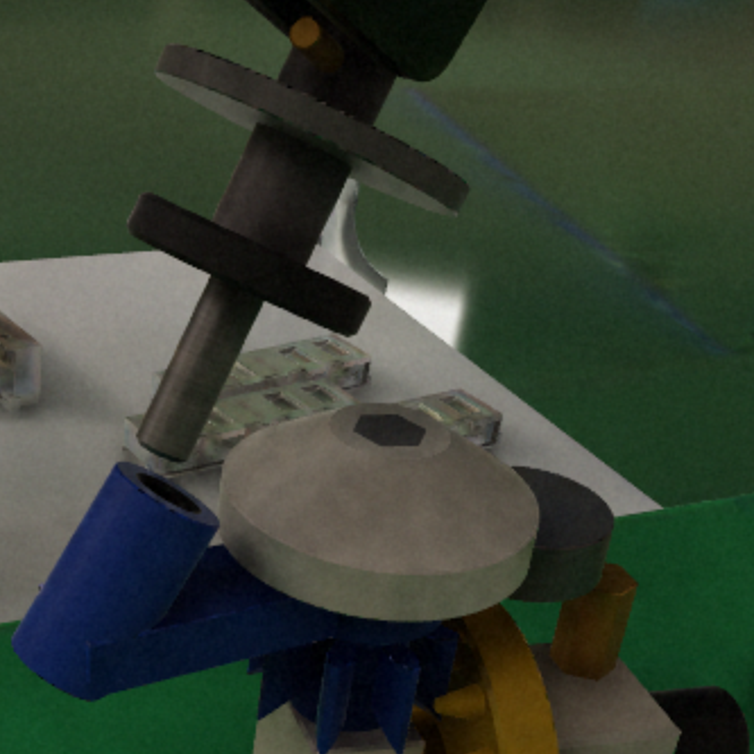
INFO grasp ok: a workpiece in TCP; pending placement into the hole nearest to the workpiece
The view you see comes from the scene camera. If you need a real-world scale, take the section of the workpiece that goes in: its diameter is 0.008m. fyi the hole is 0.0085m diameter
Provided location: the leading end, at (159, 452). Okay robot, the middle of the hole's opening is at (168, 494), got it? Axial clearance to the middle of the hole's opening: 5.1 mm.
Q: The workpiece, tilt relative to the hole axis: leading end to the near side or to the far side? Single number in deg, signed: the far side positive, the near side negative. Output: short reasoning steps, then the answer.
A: If it were straight, the workpiece would be seen about 78° from end-on
It's seen about 82° from end-on
Its rear end leans 82 - 78 = 4° to the far side, so its leading end points to the near side
So: -4
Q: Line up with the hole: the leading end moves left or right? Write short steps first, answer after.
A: Leading end at (159, 452), hole at (168, 494)
Gap along the axis ≈ 5.1 mm
Pushed straight in, it lands at (141, 484)
Its miss has a component of 28.4 px left
Scale that way ≈ 7.25 px/mm
Offset = 28.4 / 7.25 = 3.9 mm
So: right
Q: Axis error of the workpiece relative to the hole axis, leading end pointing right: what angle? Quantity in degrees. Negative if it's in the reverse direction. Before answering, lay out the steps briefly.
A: Leading end at (159, 452)
50 mm back along its center line: (321, 110)
If it were straight, that would be at (348, 122)
The difference has a component of 30.3 px left
At about 7.7 px/mm, that's 30.3 / 7.7 = 3.9 mm
Its rear end leans asin(3.9 / 50) = 4° that way, so its leading end points right
So: +4
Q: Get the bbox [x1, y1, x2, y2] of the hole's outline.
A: [141, 477, 195, 510]
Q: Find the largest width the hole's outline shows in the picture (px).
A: 63 px
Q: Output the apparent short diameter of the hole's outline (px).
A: 14 px
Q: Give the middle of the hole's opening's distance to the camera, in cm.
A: 21.9 cm
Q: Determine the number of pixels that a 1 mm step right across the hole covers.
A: 7.2
